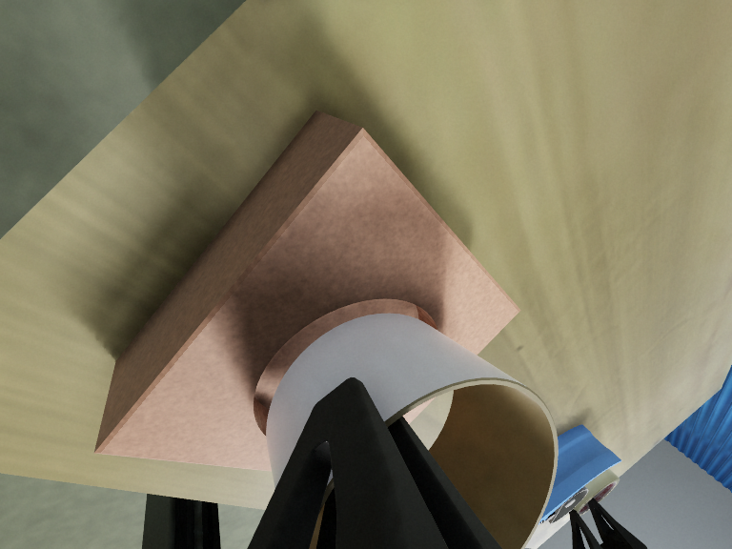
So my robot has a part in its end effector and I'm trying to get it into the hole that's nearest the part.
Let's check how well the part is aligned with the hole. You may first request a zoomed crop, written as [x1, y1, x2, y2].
[190, 190, 540, 540]
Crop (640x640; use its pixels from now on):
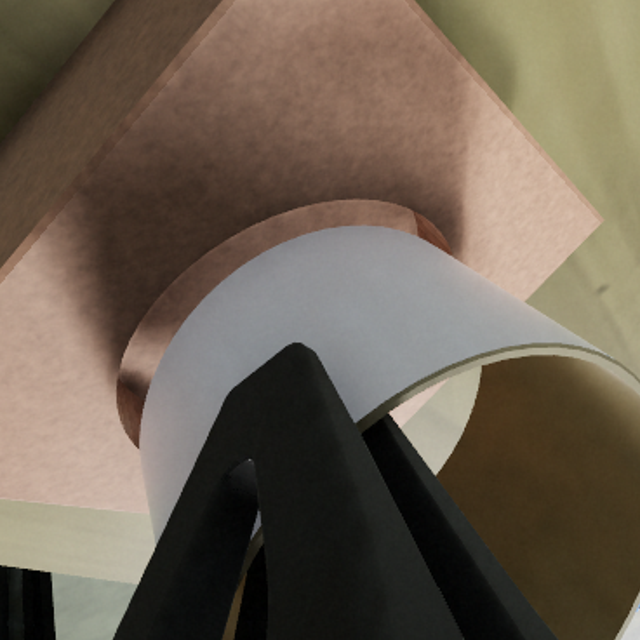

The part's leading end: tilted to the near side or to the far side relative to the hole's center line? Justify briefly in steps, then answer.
If it were straight, the part would be seen about 59° from end-on
It's seen about 43° from end-on
Its tail end leans 59 - 43 = 16° to the near side, so its leading end points to the far side
=> Far side

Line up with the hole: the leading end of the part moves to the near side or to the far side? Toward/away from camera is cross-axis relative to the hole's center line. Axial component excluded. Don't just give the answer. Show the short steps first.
Leading end at (333, 404), hole at (304, 350)
Gap along the axis ≈ 12.7 mm
Pushed straight in, it lands at (310, 359)
Its miss has a component of 10.4 px to the far side
Scale that way ≈ 2.67 px/mm
Offset = 10.4 / 2.67 = 3.9 mm
=> Near side

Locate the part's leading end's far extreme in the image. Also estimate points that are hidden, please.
(399, 518)

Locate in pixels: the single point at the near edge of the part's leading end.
(251, 259)

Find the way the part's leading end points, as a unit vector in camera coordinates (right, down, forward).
[-0.39, -0.22, 0.89]
